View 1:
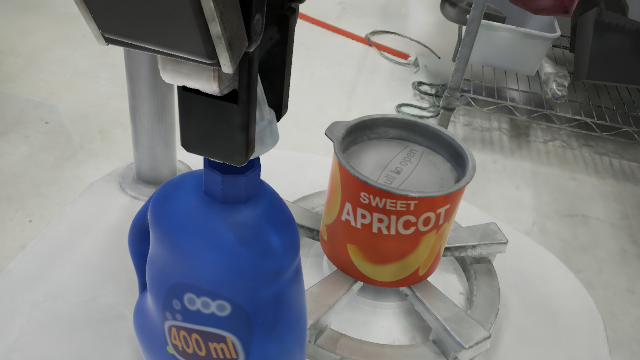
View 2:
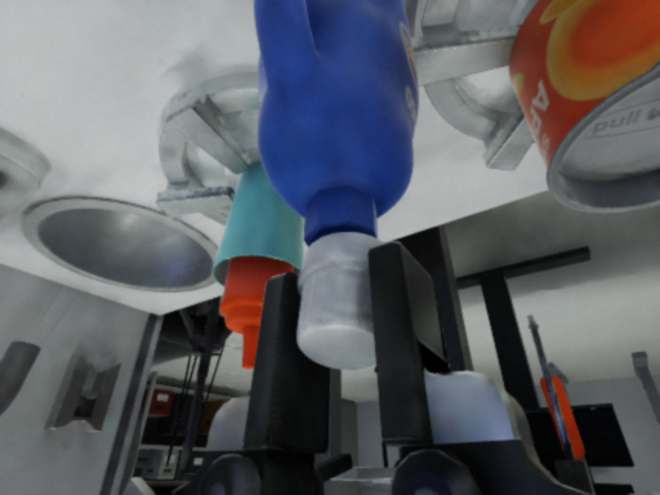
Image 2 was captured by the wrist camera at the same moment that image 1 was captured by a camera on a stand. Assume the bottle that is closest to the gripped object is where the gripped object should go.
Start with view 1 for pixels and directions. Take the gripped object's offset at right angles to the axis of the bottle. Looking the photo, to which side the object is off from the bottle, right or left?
Right
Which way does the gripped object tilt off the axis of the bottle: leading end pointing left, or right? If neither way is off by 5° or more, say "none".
Right
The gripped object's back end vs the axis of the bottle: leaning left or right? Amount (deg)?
15° left
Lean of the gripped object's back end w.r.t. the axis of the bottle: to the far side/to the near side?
Far side
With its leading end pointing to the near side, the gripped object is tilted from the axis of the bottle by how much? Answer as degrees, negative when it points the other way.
8
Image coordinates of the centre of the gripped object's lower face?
(242, 144)
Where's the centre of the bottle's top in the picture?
(232, 159)
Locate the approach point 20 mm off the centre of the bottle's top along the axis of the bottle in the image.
(234, 106)
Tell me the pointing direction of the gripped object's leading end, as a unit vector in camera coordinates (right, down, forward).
[0.15, 0.85, 0.50]
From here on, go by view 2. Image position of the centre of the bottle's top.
(341, 243)
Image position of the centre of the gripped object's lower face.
(351, 267)
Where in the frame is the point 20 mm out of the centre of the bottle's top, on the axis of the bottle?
(342, 316)
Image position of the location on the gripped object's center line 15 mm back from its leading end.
(344, 315)
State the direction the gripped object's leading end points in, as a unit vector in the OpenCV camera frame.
[0.14, -0.68, 0.72]
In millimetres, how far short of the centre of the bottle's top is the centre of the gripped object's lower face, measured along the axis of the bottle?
6.2 mm
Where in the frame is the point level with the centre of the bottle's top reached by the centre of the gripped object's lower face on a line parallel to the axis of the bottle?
(350, 246)
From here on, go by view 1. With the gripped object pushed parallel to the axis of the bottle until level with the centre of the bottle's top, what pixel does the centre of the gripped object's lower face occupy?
(241, 160)
